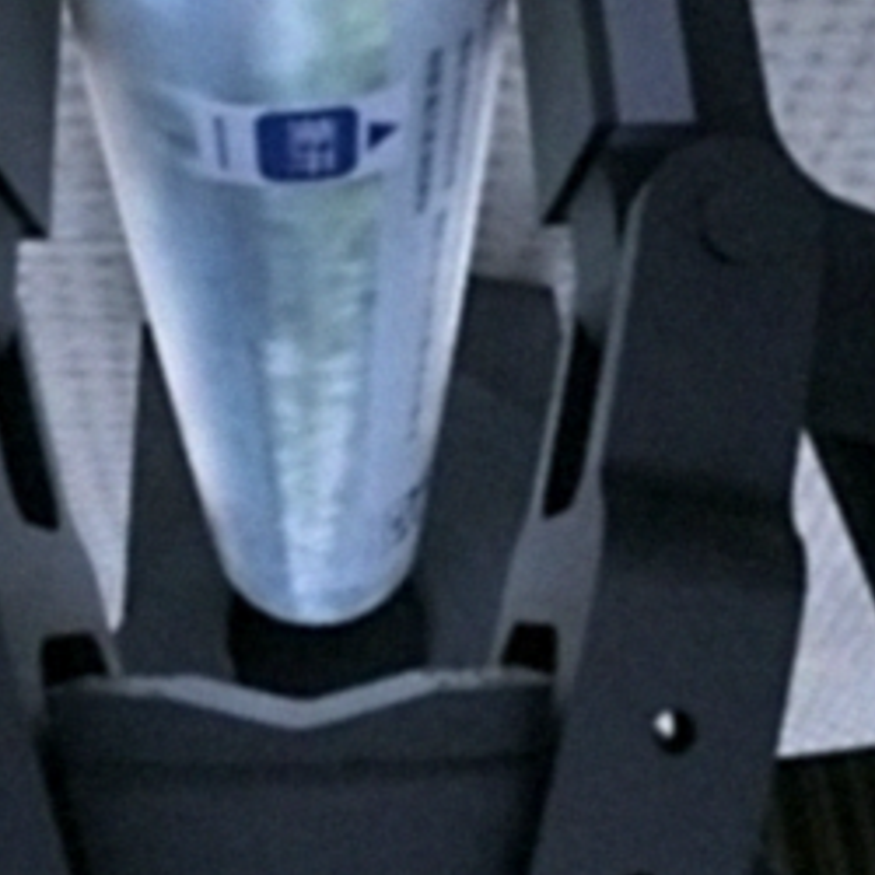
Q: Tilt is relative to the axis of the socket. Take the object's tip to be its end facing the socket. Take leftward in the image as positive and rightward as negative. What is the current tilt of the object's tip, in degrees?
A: -1.5°
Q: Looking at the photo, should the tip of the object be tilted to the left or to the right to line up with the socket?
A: To the left.
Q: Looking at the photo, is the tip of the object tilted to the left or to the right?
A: To the right.
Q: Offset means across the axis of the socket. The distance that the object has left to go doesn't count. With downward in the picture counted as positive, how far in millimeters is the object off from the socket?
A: -18.0 mm
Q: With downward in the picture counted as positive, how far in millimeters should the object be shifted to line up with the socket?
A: +18.0 mm
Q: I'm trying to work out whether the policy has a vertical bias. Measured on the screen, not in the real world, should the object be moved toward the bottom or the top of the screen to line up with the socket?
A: Bottom
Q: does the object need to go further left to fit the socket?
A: no
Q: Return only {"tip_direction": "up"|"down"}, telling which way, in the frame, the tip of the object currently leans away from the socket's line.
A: {"tip_direction": "down"}
